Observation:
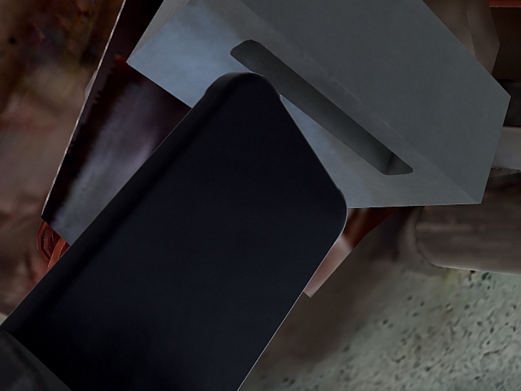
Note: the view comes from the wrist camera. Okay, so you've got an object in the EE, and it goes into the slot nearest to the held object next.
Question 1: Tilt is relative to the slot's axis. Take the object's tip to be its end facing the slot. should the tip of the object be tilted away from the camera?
no

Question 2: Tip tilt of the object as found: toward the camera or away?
As found, the tip is tilted 2.0° away from the camera.

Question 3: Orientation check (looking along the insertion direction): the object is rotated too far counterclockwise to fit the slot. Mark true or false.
False

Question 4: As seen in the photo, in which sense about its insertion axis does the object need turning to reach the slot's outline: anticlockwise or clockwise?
anticlockwise

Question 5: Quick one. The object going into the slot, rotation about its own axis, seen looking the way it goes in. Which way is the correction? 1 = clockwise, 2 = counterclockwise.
2

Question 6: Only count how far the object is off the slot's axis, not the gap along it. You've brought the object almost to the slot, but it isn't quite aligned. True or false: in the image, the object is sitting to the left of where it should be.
True

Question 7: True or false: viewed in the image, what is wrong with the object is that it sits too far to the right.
False

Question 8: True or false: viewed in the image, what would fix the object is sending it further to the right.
True

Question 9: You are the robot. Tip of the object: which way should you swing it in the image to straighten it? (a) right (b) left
b
